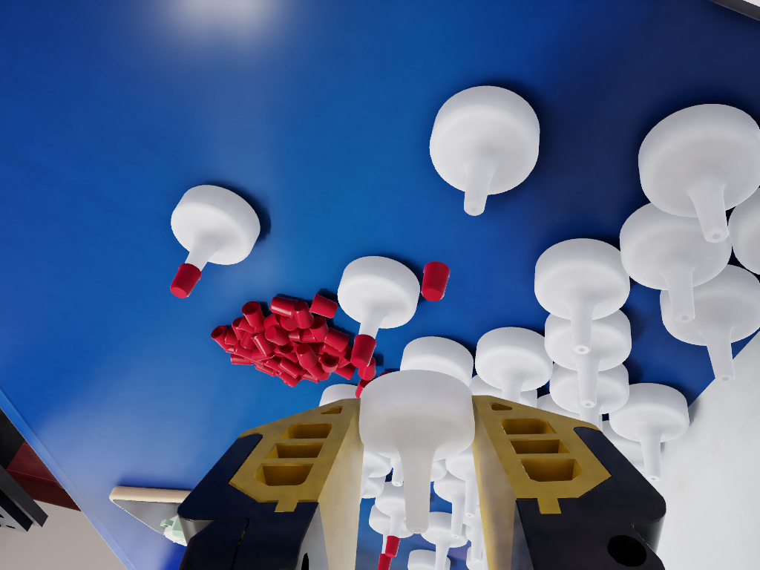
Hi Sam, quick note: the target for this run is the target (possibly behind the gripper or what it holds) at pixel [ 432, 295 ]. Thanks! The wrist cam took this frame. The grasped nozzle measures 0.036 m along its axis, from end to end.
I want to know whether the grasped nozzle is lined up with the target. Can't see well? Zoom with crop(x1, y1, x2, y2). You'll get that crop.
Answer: crop(270, 250, 550, 530)
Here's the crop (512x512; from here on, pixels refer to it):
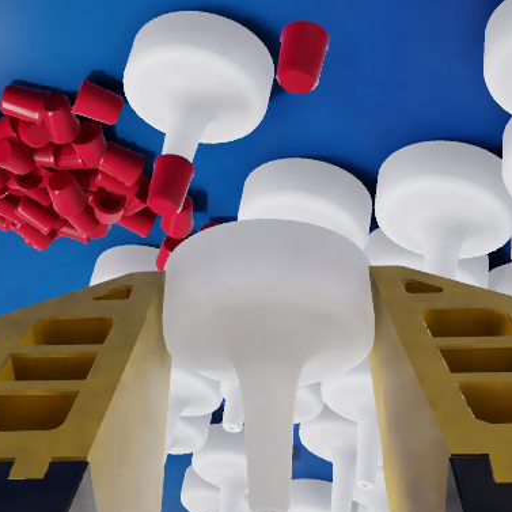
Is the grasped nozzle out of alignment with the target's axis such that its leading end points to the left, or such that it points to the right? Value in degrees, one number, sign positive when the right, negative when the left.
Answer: -9.8
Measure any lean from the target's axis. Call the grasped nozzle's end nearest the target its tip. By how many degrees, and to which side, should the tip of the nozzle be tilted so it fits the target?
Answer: 9.8° to the right
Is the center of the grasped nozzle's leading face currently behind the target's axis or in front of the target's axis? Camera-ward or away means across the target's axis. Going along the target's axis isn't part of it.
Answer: Behind
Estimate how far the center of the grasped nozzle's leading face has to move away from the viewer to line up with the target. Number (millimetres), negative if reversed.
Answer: -8.0
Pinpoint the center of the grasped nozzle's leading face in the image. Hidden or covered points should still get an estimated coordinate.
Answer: [267, 276]
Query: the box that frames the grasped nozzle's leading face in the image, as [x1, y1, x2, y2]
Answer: [164, 217, 373, 326]
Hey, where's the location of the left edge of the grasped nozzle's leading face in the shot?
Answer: [163, 269]
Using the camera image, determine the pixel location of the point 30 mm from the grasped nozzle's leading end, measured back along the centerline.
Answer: [269, 468]
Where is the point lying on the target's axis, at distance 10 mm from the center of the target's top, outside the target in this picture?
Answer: [287, 128]
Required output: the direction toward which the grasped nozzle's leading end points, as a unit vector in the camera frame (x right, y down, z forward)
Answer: [0.03, -0.75, 0.66]
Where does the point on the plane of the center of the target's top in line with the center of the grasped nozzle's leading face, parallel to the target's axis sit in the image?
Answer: [299, 113]
